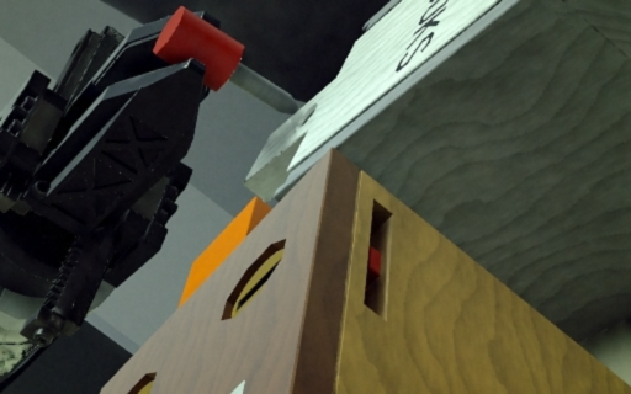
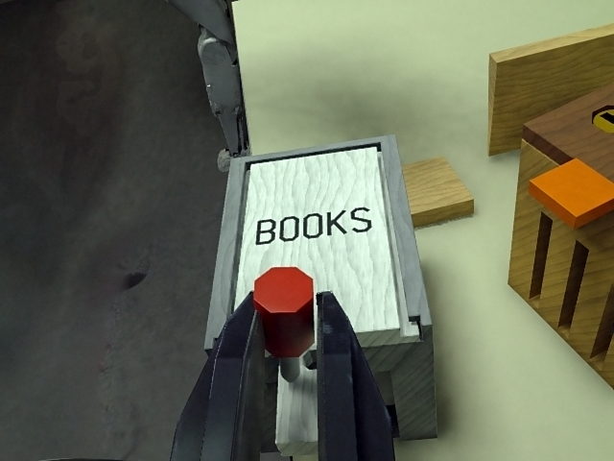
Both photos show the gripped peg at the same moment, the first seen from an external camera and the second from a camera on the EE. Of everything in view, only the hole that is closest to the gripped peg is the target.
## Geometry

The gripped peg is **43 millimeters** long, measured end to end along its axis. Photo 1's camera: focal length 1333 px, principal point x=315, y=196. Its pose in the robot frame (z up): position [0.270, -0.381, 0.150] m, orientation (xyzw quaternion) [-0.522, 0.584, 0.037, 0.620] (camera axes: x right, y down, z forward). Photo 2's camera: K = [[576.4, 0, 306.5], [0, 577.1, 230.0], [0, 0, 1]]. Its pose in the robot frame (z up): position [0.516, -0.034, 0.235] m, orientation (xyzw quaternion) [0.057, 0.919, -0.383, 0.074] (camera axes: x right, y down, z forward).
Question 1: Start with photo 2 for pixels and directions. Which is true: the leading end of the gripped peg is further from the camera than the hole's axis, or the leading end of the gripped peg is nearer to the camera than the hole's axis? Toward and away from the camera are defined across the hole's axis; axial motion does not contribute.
nearer
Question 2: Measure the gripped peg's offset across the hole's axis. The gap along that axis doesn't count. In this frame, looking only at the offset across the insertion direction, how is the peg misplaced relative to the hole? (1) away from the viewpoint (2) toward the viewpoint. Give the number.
2
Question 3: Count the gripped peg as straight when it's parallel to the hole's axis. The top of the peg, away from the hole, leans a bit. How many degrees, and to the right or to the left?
9° to the right
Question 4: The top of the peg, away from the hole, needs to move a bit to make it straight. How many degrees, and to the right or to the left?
9° to the left
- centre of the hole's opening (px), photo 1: x=306, y=116
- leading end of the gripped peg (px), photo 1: x=295, y=110
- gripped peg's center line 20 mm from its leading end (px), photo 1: x=237, y=73
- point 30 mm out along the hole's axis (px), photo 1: x=222, y=48
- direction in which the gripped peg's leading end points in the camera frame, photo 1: [0.81, 0.49, 0.33]
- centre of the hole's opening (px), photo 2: x=313, y=357
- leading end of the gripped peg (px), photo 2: x=290, y=378
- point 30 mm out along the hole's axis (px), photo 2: x=294, y=298
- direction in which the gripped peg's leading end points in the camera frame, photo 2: [0.02, 0.71, 0.70]
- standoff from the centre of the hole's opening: 1.6 mm
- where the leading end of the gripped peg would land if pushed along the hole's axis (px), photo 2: x=291, y=381
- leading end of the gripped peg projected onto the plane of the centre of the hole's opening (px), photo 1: x=300, y=113
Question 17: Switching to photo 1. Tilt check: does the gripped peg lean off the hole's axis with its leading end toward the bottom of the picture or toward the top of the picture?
up
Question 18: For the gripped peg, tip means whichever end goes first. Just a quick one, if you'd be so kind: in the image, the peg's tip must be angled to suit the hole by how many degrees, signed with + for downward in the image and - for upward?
+6°
